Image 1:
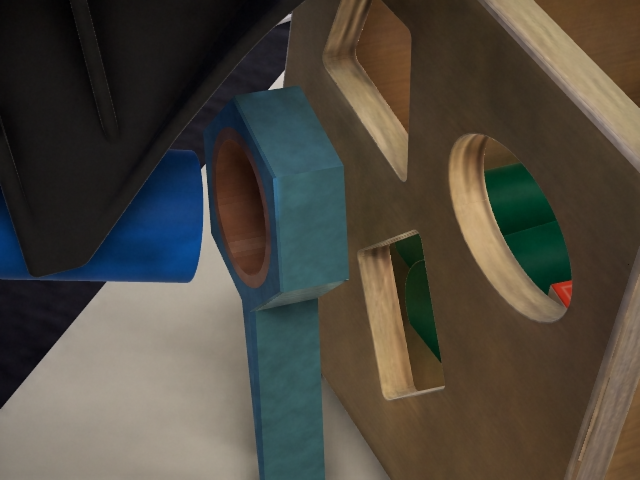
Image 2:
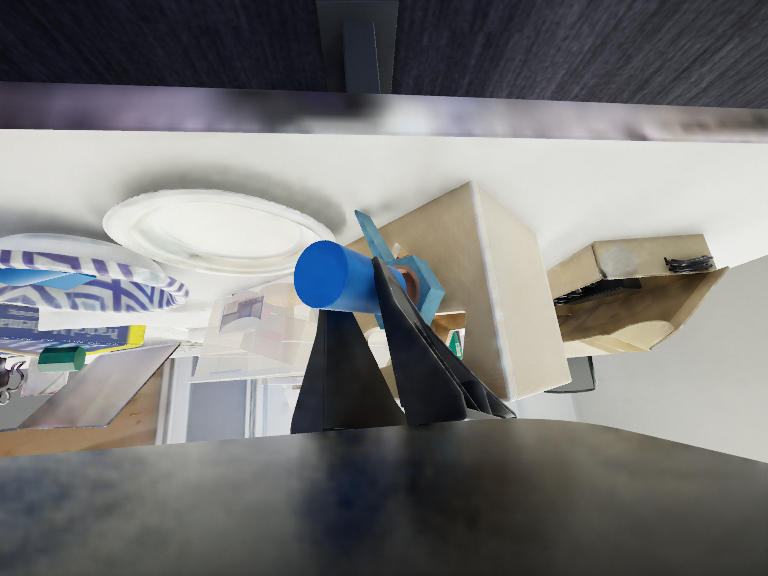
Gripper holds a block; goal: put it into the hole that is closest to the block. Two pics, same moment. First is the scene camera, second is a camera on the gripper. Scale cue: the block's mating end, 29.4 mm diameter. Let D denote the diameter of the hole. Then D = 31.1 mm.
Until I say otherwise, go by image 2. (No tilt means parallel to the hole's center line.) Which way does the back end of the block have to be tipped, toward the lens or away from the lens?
Away from the lens
